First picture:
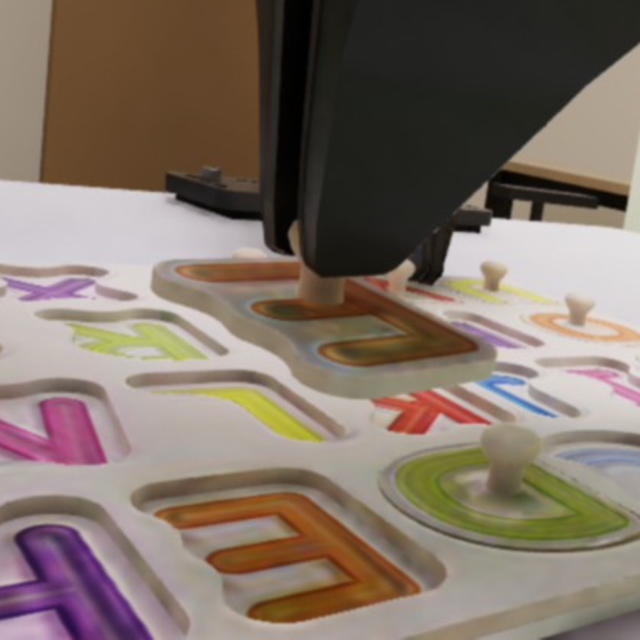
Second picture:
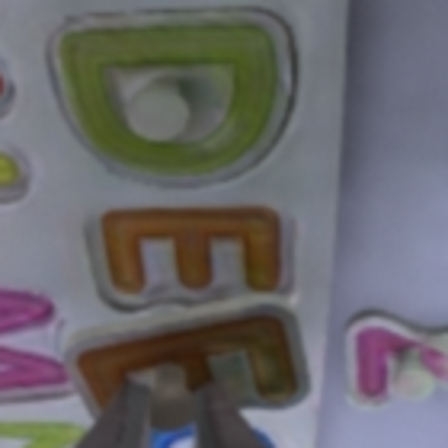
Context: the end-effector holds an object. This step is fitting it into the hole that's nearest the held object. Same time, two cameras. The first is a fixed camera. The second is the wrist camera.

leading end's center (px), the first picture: x=321, y=328
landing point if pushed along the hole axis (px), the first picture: x=294, y=536

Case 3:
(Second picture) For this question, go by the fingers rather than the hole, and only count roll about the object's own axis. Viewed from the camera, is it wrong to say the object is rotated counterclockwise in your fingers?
No

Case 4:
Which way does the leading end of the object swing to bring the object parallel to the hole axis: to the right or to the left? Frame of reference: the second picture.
right

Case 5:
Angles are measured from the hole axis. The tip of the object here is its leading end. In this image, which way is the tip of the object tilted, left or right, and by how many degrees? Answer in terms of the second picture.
Left, 6 degrees
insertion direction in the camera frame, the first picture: [-0.17, 0.97, 0.17]
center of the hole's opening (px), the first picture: x=286, y=531

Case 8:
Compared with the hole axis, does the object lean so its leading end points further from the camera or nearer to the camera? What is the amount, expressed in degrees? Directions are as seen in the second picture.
0°
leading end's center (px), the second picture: x=189, y=365
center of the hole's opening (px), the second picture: x=191, y=261
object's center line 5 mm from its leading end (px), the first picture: x=327, y=294
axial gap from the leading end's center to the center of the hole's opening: 31.1 mm
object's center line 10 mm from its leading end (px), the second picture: x=191, y=405
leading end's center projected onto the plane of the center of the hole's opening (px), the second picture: x=200, y=259

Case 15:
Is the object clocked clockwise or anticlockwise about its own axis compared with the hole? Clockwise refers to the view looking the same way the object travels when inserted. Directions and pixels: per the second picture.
anticlockwise

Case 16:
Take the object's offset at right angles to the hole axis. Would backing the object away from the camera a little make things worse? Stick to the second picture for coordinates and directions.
No

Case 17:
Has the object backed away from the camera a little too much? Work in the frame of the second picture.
No
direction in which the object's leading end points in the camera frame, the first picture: [-0.23, 0.94, 0.25]
